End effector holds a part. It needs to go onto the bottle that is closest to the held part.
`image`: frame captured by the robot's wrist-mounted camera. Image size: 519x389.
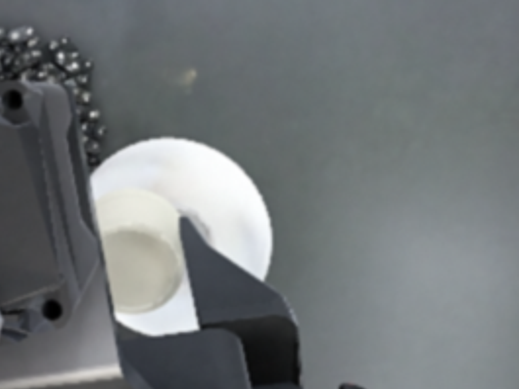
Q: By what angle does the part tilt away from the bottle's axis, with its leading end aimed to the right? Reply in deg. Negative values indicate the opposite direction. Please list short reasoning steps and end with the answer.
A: Leading end at x=132, y=235
20 mm back along its center line: x=130, y=263
If it were straight, that would be at x=130, y=241
The difference has a component of 0.7 px to the left
At about 2.88 px/mm, that's 0.7 / 2.88 = 0.2 mm
Its back end leans asin(0.2 / 20) = 1° that way, so its leading end points to the right
Answer: 1

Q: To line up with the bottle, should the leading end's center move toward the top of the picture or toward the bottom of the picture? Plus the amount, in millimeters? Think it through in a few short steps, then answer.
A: Leading end at x=132, y=235, bottle at x=176, y=246
Gap along the axis ≈ 10.1 mm
Pushed straight on, it lands at x=133, y=232
Its miss has a component of 13.6 px toward the top of the picture
Scale that way ≈ 2.53 px/mm
Offset = 13.6 / 2.53 = 5.4 mm
Answer: 5.4 mm down

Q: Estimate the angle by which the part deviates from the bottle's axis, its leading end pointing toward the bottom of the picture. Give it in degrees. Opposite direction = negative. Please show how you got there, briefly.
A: Leading end at x=132, y=235
20 mm back along its center line: x=130, y=263
If it were straight, that would be at x=130, y=241
The difference has a component of 22.3 px toward the bottom of the picture
At about 2.92 px/mm, that's 22.3 / 2.92 = 7.6 mm
Its back end leans asin(7.6 / 20) = 22° that way, so its leading end points toward the top of the picture
Answer: -22
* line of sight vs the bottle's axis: 8°
